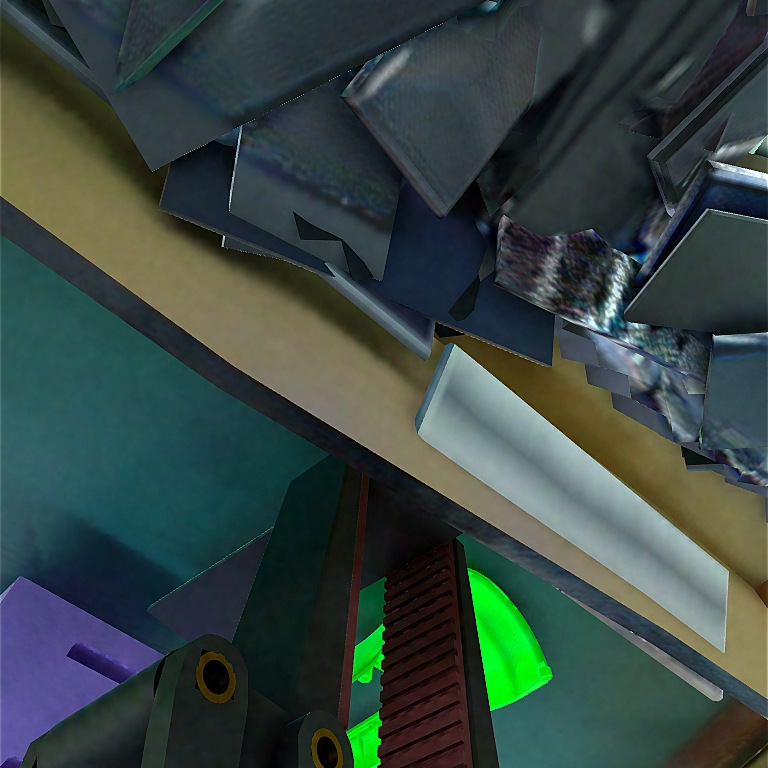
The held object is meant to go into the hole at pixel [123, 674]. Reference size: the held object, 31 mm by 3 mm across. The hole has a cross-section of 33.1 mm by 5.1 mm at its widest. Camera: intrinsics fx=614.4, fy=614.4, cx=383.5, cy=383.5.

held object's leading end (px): (187, 635)
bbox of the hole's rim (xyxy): [66, 642, 173, 706]
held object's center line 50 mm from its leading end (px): (307, 563)
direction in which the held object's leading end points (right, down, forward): [-0.78, 0.54, 0.33]
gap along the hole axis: 4 mm
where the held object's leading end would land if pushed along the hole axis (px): (180, 640)
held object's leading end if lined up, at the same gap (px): (130, 670)
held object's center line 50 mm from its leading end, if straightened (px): (282, 579)

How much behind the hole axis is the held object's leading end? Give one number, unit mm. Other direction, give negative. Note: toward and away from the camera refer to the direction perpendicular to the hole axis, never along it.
20

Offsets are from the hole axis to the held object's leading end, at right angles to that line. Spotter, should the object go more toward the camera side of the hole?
Yes

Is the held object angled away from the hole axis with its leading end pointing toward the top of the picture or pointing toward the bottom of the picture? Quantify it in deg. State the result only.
0 deg

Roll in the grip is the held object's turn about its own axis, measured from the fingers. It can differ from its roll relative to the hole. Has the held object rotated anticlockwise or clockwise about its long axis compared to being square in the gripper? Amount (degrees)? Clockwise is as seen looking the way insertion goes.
clockwise, 1 deg

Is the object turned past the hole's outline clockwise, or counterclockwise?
clockwise

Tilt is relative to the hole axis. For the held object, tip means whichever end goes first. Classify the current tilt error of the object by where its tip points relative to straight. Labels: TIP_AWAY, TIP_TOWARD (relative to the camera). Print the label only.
TIP_TOWARD

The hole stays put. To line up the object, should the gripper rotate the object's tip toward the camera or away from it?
Rotate the tip 13° away from the camera.
